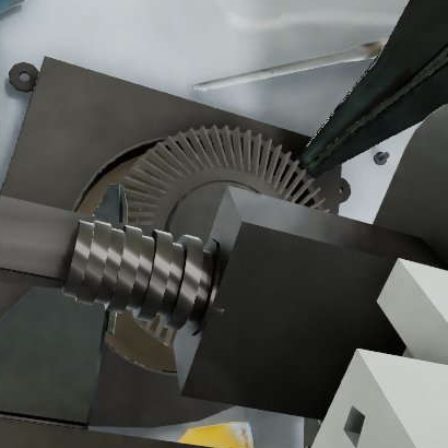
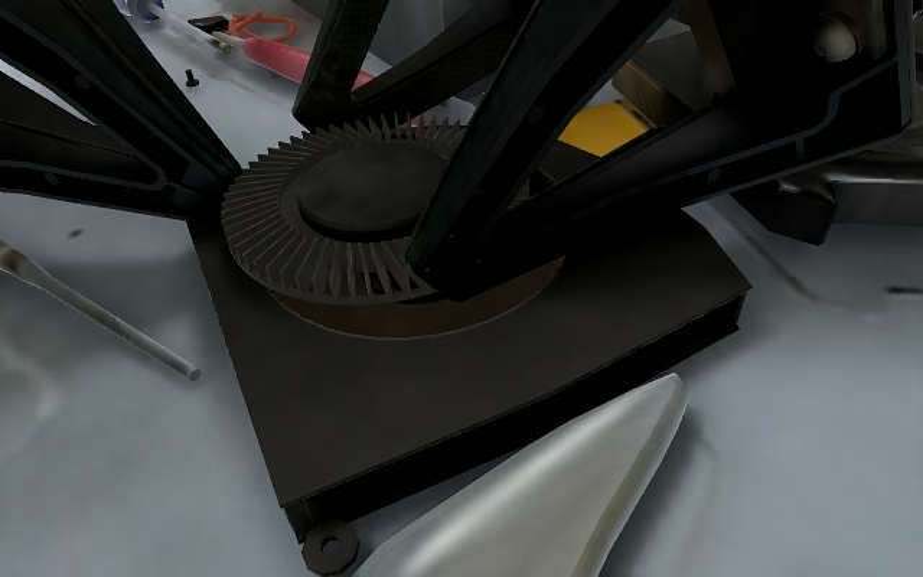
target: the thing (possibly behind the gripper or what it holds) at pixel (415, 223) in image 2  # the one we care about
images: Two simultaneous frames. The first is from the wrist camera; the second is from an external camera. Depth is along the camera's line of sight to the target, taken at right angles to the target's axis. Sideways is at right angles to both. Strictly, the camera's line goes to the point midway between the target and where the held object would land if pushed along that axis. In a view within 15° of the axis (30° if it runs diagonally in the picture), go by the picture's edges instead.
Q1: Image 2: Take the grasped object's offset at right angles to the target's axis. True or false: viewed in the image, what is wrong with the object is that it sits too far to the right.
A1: False
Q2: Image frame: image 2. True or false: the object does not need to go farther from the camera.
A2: True
